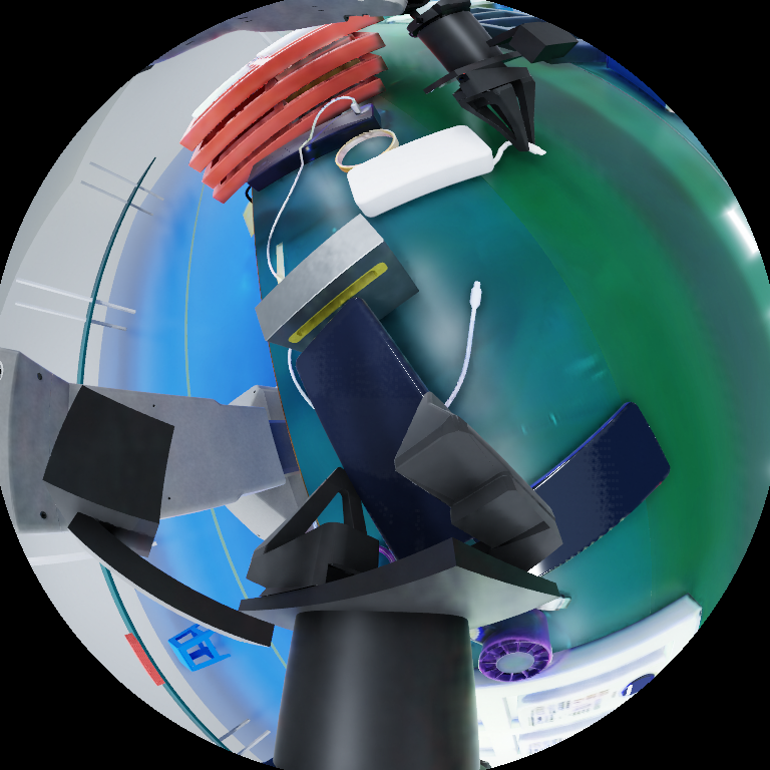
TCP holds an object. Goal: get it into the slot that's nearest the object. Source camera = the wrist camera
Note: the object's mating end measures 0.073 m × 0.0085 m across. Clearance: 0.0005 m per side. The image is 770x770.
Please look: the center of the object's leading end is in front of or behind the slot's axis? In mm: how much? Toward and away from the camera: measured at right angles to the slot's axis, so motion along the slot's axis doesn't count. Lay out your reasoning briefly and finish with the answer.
Leading end at [324, 330], slot at [334, 304]
Gap along the axis ≈ 10.0 mm
Pushed straight in, it lands at [319, 320]
Its miss has a component of 7.0 px away from the viewer
Scale that way ≈ 0.8 px/mm
Offset = 7.0 / 0.8 = 8.8 mm
Answer: Behind, 8.8 mm
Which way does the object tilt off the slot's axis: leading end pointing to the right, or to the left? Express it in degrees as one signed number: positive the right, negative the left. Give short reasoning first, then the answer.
Leading end at [324, 330]
50 mm back along its center line: [355, 384]
If it were straight, that would be at [354, 388]
The difference has a component of 3.0 px to the right
At about 1.56 px/mm, that's 3.0 / 1.56 = 1.9 mm
Its tail end leans asin(1.9 / 50) = 2° that way, so its leading end points to the left
Answer: -2
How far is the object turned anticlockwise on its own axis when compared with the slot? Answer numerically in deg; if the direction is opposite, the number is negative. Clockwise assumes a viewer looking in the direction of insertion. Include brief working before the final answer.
Across its leading end, its midline runs from [297, 361] to [355, 296]
Matched to the slot, that would run from [294, 359] to [359, 298]
So it's rolled about 7° anticlockwise
Answer: 7
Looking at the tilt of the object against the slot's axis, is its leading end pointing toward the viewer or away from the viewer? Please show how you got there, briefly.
Leading end at [324, 330]
50 mm back along its center line: [355, 384]
If it were straight, that would be at [354, 388]
The difference has a component of 2.8 px toward the viewer
At about 0.53 px/mm, that's 2.8 / 0.53 = 5.3 mm
Its tail end leans asin(5.3 / 50) = 6° that way, so its leading end points away from the viewer
Answer: Away
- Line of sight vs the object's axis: 51°
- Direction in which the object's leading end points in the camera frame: [-0.49, -0.78, 0.39]
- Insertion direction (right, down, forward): [-0.47, -0.83, 0.29]
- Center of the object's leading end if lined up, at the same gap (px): [340, 314]
